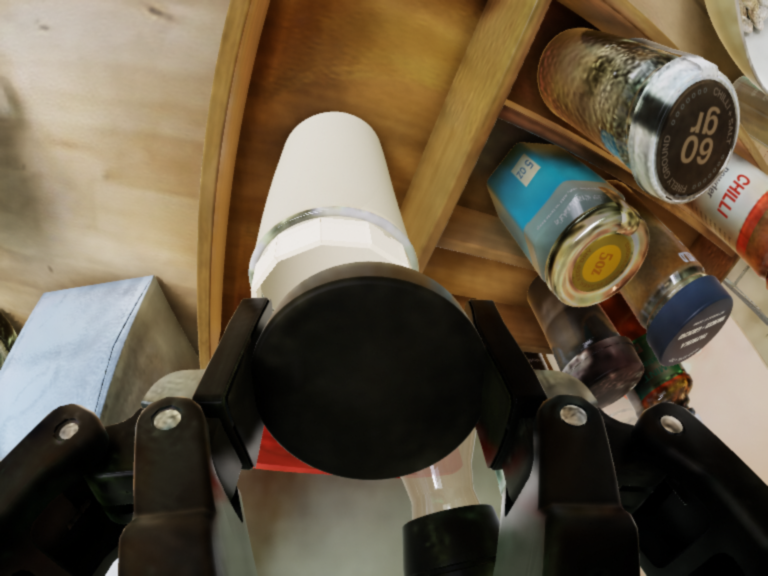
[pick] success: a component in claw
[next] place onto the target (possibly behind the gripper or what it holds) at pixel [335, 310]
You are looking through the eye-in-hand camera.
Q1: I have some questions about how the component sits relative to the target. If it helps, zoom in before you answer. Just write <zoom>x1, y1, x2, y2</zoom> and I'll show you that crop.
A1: <zoom>110, 80, 540, 510</zoom>
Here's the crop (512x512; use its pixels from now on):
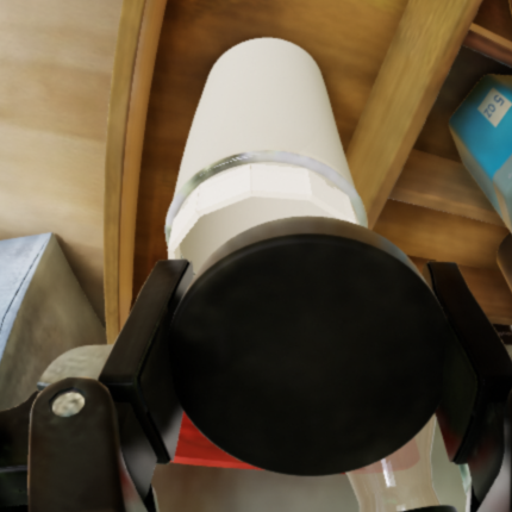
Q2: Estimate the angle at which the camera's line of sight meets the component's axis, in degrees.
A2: 29°
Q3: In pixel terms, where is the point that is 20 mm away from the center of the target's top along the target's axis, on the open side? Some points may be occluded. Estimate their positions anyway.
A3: (274, 349)
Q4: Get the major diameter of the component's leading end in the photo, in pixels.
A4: 254 px
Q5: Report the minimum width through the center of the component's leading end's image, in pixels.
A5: 221 px
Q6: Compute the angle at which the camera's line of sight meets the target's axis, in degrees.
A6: 45°
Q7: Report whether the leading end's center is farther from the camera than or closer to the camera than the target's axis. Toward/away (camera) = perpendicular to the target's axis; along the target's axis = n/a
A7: Farther
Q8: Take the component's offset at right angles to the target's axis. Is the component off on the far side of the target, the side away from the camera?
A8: Yes
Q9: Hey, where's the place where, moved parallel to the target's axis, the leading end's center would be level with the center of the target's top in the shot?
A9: (300, 279)
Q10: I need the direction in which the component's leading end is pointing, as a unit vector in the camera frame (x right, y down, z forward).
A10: [-0.05, -0.29, 0.96]
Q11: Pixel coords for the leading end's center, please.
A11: (308, 340)
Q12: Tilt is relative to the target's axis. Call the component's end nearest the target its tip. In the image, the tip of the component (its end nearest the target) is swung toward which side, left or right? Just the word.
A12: right
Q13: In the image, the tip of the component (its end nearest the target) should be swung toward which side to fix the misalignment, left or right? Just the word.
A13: left
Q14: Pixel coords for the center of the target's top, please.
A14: (268, 274)
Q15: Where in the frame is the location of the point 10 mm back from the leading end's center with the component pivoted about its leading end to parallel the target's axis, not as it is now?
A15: (314, 383)
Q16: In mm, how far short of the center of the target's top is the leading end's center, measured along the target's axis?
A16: 17 mm
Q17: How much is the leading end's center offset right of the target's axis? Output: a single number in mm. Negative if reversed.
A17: 7
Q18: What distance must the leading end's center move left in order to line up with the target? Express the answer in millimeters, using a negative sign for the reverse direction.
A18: 7
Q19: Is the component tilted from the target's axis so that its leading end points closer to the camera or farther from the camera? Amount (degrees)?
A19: Farther, 25°
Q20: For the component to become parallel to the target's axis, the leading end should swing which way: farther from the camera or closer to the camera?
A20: Closer
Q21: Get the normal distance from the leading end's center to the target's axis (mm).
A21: 7 mm
